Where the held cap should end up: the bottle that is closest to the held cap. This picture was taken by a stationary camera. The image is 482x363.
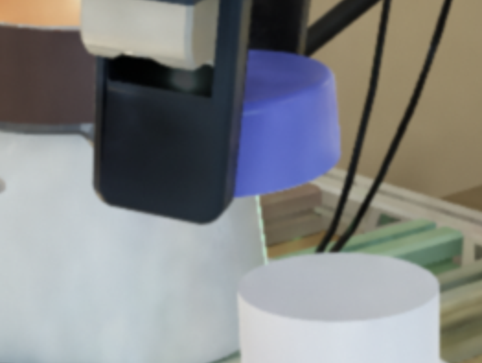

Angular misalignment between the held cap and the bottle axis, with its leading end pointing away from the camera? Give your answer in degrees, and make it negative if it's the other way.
6
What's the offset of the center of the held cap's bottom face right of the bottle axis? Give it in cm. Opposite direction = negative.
-1.85
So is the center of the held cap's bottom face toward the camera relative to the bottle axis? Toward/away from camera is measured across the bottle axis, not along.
No
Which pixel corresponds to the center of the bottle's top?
(337, 283)
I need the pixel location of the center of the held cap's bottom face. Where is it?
(227, 159)
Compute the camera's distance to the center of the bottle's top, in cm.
18.7 cm
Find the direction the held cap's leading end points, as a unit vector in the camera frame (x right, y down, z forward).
[0.06, 0.92, 0.39]
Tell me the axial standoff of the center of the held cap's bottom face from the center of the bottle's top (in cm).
2.19 cm
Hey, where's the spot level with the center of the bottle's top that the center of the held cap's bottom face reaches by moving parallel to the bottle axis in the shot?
(233, 275)
